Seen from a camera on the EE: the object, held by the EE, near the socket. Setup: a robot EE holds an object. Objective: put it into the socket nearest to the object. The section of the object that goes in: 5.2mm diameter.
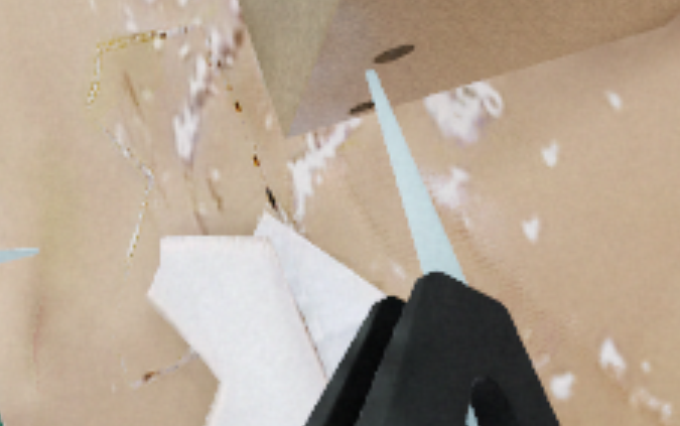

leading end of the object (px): (370, 72)
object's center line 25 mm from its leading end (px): (424, 224)
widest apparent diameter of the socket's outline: 44 px
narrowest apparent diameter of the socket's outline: 12 px
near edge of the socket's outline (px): (392, 48)
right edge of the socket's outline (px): (415, 46)
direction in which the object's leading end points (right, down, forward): [-0.33, -0.88, 0.35]
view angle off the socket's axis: 75°
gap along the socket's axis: 1 mm
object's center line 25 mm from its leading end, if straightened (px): (427, 227)
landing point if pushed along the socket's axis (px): (367, 65)
